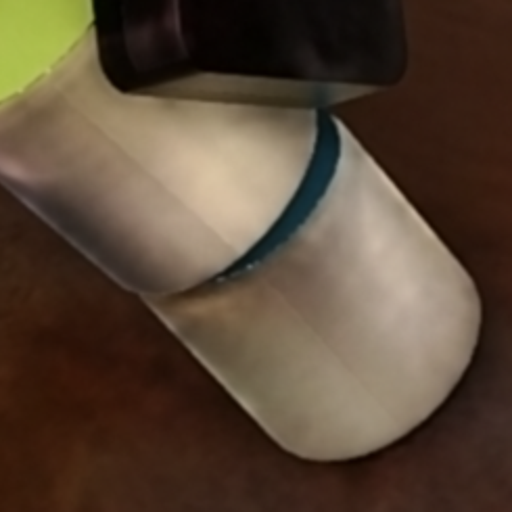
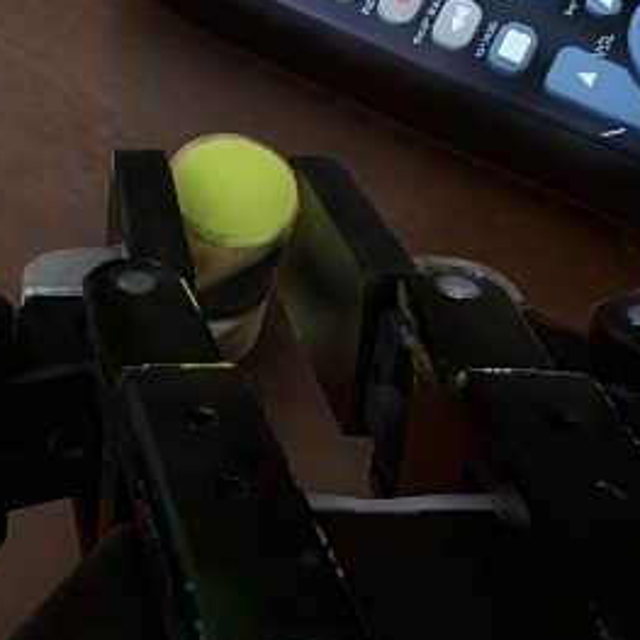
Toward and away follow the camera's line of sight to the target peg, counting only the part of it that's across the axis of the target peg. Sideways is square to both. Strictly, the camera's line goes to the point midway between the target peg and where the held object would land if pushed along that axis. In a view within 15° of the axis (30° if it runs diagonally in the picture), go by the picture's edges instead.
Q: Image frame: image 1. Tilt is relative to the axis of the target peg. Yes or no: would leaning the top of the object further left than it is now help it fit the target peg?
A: no
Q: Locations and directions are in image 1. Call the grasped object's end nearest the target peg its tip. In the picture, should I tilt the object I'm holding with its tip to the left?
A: Yes
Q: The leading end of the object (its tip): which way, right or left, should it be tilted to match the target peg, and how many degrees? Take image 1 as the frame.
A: Left, 5°
